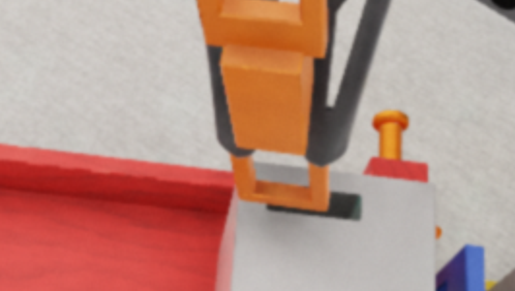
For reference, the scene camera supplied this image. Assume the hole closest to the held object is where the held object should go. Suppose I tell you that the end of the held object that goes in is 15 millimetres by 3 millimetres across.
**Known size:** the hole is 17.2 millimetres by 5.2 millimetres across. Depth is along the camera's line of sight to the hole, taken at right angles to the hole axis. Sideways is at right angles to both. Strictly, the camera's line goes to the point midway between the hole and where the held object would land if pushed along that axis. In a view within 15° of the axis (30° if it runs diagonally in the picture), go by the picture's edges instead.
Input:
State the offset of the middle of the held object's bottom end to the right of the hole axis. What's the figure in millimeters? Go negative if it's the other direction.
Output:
-5
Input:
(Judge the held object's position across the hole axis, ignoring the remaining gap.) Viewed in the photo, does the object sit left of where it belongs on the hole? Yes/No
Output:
Yes
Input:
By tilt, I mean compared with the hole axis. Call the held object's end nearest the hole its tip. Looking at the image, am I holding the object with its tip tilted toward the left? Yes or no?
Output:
No
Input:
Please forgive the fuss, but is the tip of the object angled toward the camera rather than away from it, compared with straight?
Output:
No
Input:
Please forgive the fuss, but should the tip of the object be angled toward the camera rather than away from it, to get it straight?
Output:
Yes
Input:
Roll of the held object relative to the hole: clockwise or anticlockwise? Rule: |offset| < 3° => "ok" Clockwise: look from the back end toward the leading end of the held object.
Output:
clockwise
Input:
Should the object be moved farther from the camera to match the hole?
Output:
Yes
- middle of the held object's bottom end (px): (284, 198)
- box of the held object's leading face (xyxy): [238, 184, 329, 212]
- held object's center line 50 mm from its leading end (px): (264, 26)
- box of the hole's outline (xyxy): [265, 183, 361, 221]
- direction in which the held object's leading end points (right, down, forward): [0.06, 0.36, 0.93]
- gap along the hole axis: 9 mm
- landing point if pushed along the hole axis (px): (276, 220)
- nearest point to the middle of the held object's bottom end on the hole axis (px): (324, 180)
